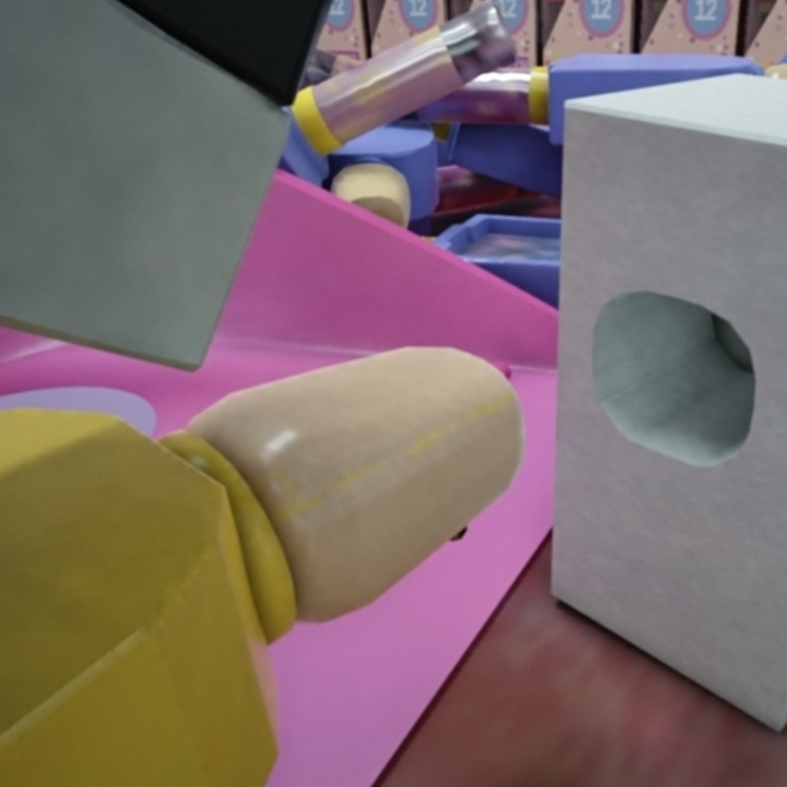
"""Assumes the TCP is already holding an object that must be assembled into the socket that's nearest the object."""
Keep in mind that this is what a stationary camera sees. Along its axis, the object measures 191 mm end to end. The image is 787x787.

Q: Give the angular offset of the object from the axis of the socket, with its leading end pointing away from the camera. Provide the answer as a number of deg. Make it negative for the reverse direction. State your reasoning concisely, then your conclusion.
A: Leading end at (477, 408)
50 mm back along its center line: (88, 607)
If it were straight, that would be at (84, 596)
The difference has a component of 1.6 px farther from the camera
At about 2.32 px/mm, that's 1.6 / 2.32 = 0.7 mm
Its rear end leans asin(0.7 / 50) = 1° that way, so its leading end points closer to the camera
=> -1

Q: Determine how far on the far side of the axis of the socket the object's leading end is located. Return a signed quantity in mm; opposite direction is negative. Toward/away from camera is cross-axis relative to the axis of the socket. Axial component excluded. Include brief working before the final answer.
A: Leading end at (477, 408), socket at (667, 378)
Gap along the axis ≈ 26.8 mm
Pushed straight in, it lands at (604, 348)
Its miss has a component of 42.2 px farther from the camera
Scale that way ≈ 5.04 px/mm
Offset = 42.2 / 5.04 = 8.4 mm
=> 8.4

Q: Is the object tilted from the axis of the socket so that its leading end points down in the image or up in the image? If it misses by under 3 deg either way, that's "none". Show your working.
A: Leading end at (477, 408)
50 mm back along its center line: (88, 607)
If it were straight, that would be at (84, 596)
The difference has a component of 11.1 px down in the image
At about 10.89 px/mm, that's 11.1 / 10.89 = 1.0 mm
Its rear end leans asin(1.0 / 50) = 1° that way, so its leading end points up in the image
=> none

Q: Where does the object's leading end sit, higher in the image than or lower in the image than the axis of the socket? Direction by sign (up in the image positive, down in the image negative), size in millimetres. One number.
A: 8.3
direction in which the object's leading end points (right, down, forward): [0.66, -0.39, 0.65]
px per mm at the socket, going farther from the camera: 5.3
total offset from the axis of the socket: 11.8 mm
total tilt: 1 deg
